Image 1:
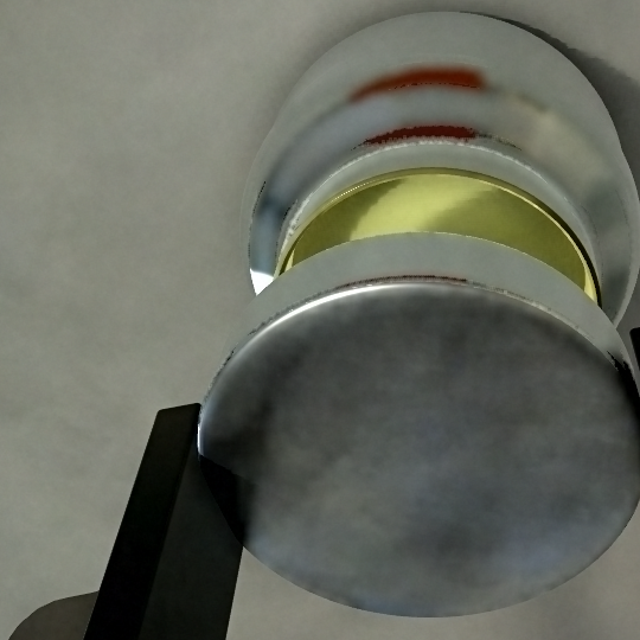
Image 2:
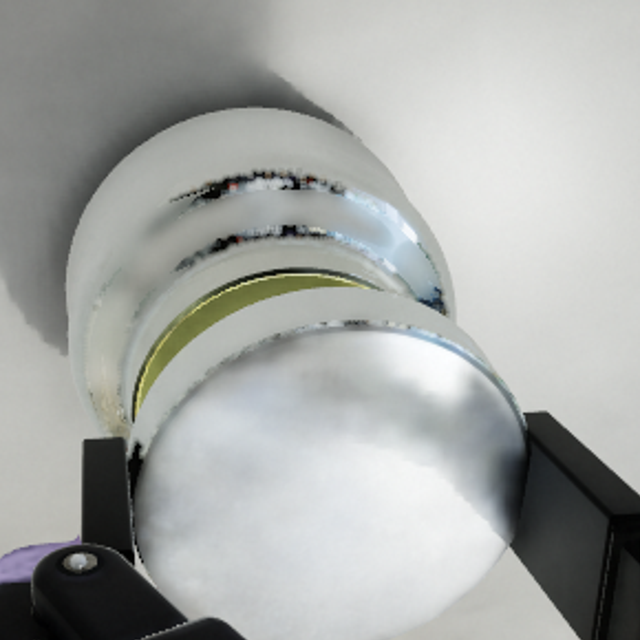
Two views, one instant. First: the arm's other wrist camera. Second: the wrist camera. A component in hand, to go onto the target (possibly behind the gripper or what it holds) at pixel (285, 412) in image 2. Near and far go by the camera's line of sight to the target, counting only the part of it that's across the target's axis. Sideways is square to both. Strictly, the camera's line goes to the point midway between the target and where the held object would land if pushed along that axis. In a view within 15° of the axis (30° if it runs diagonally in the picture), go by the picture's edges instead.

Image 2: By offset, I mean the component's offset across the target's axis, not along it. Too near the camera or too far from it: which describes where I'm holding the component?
Too near the camera.

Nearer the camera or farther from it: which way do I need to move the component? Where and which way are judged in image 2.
Farther from it.

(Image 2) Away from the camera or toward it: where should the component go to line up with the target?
Away from it

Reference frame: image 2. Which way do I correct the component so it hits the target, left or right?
left

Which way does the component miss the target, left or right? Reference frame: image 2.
right
